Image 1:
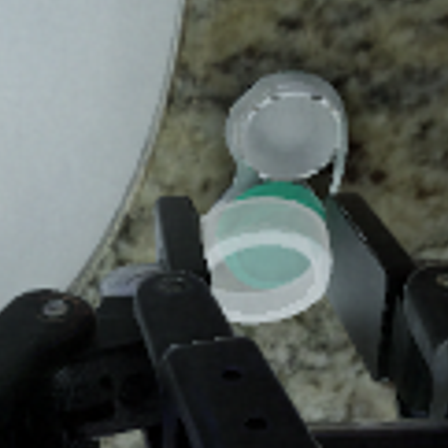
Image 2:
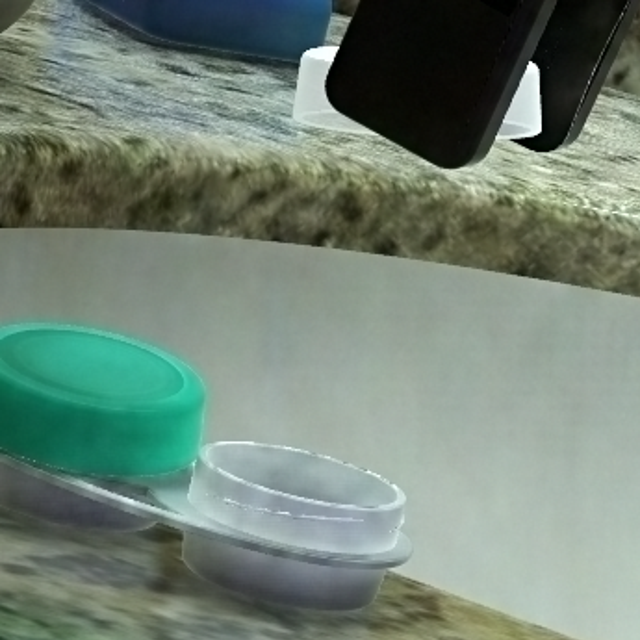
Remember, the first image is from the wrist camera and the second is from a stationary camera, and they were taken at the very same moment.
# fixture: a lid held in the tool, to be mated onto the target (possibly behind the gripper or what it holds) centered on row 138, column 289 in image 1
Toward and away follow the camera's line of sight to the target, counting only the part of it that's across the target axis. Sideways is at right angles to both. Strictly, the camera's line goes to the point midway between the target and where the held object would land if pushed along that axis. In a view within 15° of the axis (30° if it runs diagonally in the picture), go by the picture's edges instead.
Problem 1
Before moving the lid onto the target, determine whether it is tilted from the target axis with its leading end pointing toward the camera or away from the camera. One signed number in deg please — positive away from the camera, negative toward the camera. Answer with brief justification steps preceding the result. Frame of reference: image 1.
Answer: Leading end at (253, 248)
10 mm back along its center line: (261, 285)
If it were straight, that would be at (262, 278)
The difference has a component of 6.6 px away from the camera
At about 3.76 px/mm, that's 6.6 / 3.76 = 1.8 mm
Its tail end leans asin(1.8 / 10) = 10° that way, so its leading end points toward the camera
Final answer: -10
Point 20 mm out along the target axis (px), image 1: (307, 179)
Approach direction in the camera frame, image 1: [0.00, -0.51, 0.86]
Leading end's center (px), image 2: (416, 125)
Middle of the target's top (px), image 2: (302, 474)
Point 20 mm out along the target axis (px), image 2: (338, 323)
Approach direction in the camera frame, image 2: [-0.24, 0.95, 0.22]
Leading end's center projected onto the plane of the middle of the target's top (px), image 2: (340, 453)
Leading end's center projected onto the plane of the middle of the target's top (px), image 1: (224, 146)
